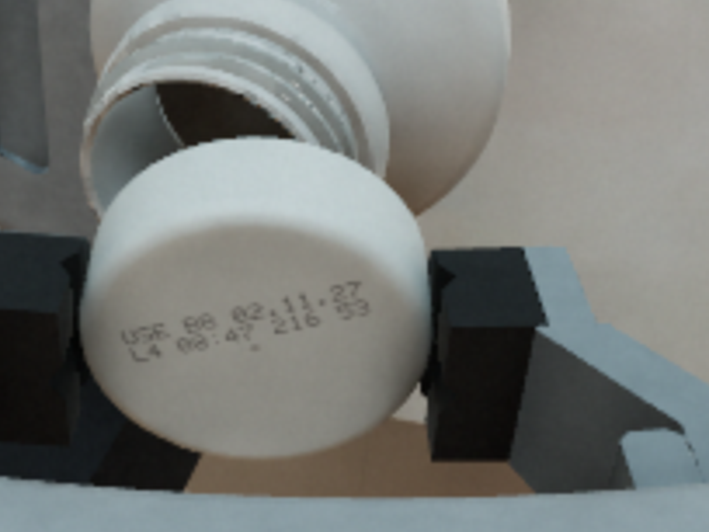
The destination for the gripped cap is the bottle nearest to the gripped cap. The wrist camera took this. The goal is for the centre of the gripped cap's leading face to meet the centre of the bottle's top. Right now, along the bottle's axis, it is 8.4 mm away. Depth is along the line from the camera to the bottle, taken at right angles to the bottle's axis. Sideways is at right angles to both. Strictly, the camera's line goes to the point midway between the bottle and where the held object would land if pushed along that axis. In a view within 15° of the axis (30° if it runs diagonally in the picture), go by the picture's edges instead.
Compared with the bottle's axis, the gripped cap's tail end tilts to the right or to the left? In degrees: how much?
14 degrees right

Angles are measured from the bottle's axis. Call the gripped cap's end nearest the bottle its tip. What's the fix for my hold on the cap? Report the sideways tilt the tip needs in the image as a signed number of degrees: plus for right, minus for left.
14°

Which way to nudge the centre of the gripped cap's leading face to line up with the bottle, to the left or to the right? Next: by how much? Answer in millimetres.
11 mm left

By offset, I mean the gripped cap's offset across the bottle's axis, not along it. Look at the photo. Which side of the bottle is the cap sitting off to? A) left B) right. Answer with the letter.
B
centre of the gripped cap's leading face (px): (259, 276)
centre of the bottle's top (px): (199, 192)
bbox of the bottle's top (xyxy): [77, 70, 332, 300]
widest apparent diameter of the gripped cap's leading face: 333 px
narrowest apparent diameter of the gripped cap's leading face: 256 px
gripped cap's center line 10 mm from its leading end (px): (255, 333)
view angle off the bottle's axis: 39 degrees
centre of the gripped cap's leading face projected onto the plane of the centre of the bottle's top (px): (279, 236)
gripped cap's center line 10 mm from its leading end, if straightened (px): (231, 329)
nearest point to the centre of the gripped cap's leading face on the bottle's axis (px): (174, 230)
